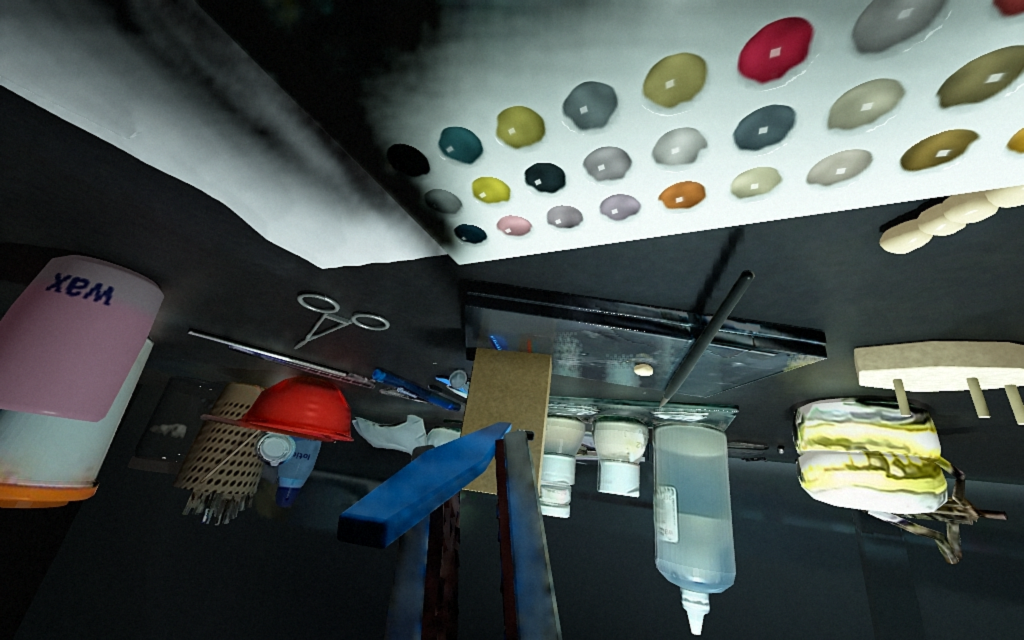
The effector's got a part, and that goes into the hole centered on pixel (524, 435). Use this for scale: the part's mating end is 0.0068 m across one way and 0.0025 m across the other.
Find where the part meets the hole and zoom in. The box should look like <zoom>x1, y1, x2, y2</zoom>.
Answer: <zoom>470, 370, 570, 470</zoom>
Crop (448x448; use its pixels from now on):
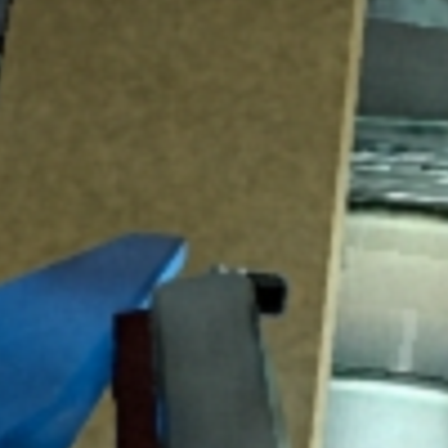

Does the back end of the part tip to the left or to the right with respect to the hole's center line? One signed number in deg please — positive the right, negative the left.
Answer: 1

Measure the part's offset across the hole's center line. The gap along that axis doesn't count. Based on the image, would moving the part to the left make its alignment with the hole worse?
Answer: Yes
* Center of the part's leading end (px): (155, 246)
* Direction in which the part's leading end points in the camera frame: [0.08, 0.20, 0.98]
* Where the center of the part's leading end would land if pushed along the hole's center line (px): (170, 264)

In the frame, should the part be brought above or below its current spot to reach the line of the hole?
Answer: Below

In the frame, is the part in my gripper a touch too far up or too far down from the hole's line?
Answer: up

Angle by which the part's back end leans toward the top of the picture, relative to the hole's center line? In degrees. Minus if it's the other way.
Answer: -12
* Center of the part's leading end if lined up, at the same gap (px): (235, 275)
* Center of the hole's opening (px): (244, 291)
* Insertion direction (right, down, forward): [0.11, 0.40, 0.91]
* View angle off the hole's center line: 8°
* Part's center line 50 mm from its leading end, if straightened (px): (69, 144)

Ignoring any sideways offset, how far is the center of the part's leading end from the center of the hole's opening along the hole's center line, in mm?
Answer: Can't tell exactly from nearly end-on: roughly 2 to 22 mm. A side view would settle it.
